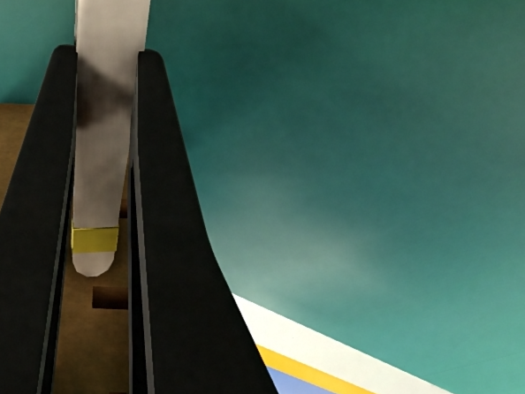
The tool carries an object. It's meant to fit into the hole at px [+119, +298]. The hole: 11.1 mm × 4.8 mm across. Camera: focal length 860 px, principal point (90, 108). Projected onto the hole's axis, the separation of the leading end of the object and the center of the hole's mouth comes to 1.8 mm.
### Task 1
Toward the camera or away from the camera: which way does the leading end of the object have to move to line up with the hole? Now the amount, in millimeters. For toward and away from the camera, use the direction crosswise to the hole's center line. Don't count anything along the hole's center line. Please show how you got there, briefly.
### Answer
Leading end at (91, 271), hole at (119, 298)
Gap along the axis ≈ 1.8 mm
Pushed straight in, it lands at (91, 275)
Its miss has a component of 20.7 px away from the camera
Scale that way ≈ 4.54 px/mm
Offset = 20.7 / 4.54 = 4.6 mm
Answer: Toward, 4.6 mm

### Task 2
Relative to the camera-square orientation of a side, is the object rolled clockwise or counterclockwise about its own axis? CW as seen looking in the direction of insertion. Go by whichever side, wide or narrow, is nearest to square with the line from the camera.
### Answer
Counterclockwise

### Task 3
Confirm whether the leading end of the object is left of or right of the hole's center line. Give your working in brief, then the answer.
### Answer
Leading end at (91, 271), hole at (119, 298)
Gap along the axis ≈ 1.8 mm
Pushed straight in, it lands at (91, 275)
Its miss has a component of 29.0 px left
Scale that way ≈ 4.87 px/mm
Offset = 29.0 / 4.87 = 6.0 mm
Answer: Left

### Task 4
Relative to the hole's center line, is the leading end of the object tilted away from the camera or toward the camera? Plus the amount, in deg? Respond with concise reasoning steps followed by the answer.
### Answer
If it were straight, the object would be seen about 25° from end-on
It's seen about 28° from end-on
Its back end leans 28 - 25 = 3° away from the camera, so its leading end points toward the camera
Answer: Toward, 3 deg

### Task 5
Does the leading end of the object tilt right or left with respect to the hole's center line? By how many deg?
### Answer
Left, 1 deg

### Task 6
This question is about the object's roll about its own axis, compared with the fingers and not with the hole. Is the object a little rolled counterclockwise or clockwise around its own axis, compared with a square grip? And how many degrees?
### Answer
Counterclockwise, 6 deg

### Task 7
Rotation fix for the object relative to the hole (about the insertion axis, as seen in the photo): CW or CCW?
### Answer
CW

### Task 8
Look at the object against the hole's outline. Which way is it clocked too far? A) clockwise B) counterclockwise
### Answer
B

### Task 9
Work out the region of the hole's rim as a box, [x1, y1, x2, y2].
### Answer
[91, 286, 146, 310]

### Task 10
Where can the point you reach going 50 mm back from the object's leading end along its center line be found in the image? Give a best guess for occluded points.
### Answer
(100, 121)

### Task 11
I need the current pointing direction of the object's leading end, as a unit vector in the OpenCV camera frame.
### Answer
[-0.02, 0.63, 0.78]

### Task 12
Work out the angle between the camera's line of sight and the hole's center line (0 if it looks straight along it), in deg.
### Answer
23 deg

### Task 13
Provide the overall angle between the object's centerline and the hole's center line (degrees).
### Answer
4 deg
